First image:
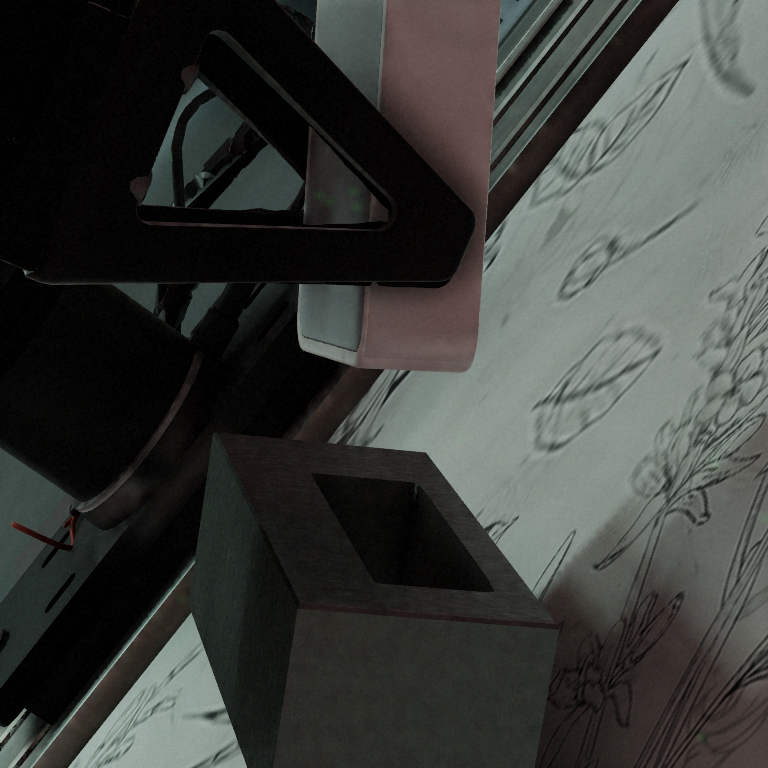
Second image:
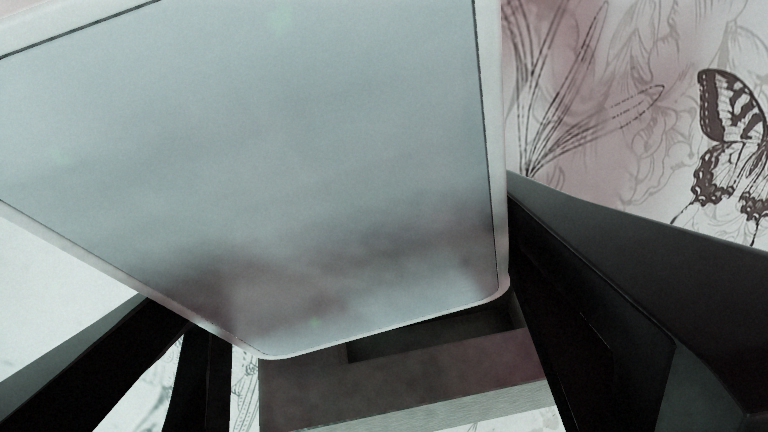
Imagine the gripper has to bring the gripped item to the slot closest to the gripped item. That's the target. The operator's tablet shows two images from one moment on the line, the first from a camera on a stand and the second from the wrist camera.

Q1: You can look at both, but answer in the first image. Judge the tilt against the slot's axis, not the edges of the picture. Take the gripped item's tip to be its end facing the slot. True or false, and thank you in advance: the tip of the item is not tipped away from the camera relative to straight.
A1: True

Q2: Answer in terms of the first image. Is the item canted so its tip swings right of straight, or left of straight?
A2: Right

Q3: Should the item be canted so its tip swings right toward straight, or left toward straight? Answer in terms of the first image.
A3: Left

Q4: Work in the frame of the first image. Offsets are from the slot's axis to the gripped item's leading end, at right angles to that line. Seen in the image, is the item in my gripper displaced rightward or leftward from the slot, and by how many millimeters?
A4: Leftward, 8.7 mm

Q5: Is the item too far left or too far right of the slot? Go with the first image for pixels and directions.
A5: left

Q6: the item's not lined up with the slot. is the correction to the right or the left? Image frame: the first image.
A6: to the right

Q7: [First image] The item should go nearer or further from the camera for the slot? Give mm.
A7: Nearer, 16.4 mm.

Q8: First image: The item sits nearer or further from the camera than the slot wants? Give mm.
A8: Further, 16.4 mm.

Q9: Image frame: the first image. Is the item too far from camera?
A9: Yes
